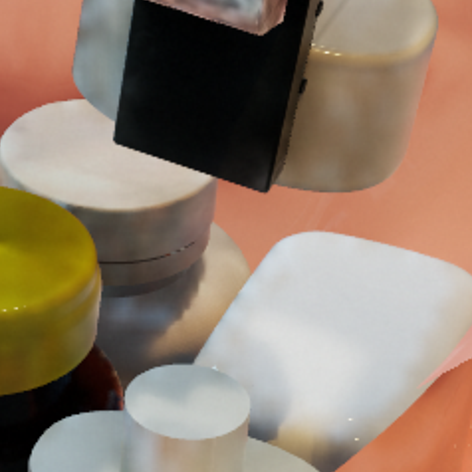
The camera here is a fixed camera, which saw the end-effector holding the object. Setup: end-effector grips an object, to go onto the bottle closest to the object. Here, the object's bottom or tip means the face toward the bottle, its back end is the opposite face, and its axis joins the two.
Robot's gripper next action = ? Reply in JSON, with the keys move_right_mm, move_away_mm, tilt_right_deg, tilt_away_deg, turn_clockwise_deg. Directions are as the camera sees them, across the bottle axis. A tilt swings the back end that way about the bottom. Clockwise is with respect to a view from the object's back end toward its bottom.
{"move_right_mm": -3.5, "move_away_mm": -0.8, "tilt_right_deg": -5, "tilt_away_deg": 5, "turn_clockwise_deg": 0}

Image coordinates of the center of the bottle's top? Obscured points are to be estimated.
(187, 401)

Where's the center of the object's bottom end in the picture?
(239, 107)

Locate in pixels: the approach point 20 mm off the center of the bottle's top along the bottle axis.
(197, 284)

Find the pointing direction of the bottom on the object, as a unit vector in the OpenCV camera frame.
[-0.13, 0.72, 0.69]

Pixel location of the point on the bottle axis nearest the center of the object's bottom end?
(211, 108)

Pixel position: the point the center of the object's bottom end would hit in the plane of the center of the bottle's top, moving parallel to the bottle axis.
(212, 399)
